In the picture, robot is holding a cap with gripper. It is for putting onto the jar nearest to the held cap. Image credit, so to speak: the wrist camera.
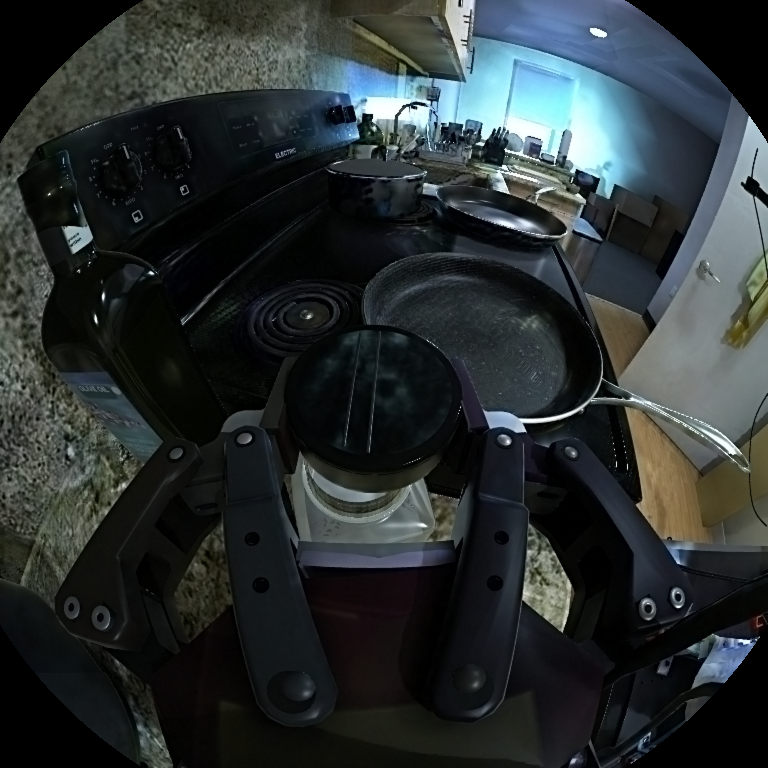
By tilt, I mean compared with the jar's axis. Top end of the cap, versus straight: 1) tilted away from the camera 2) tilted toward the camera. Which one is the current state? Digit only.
2

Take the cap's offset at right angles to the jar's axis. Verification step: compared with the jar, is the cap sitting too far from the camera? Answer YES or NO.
NO

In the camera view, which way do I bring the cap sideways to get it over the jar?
To the left

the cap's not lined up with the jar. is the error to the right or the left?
to the right
